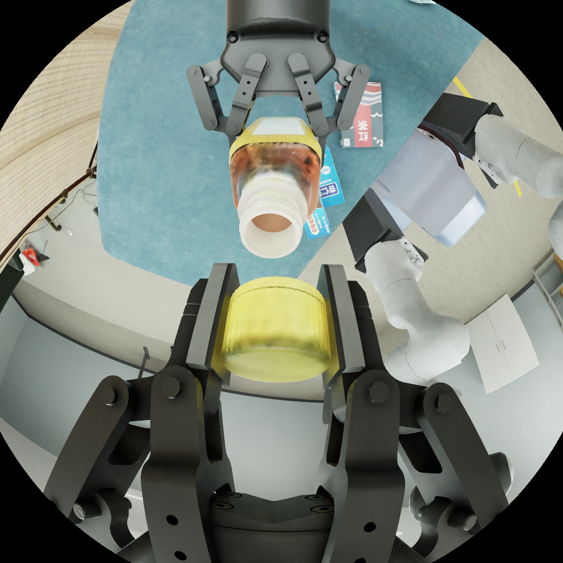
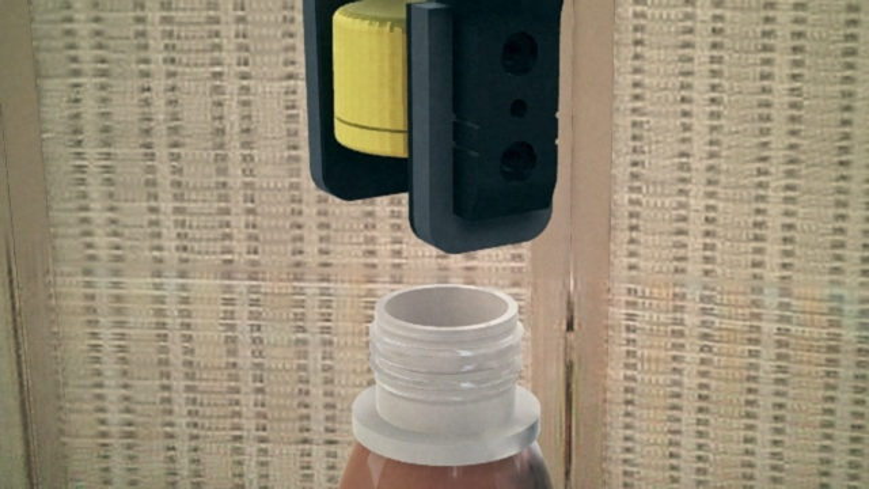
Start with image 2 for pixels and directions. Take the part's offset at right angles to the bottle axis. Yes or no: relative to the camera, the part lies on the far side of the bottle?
No

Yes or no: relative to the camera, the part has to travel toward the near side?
No

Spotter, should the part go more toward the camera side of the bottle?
No

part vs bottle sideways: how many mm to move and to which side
2.8 mm, right

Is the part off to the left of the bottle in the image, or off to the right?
It's off to the left.

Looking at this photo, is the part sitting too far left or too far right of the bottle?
It's sitting too far left.
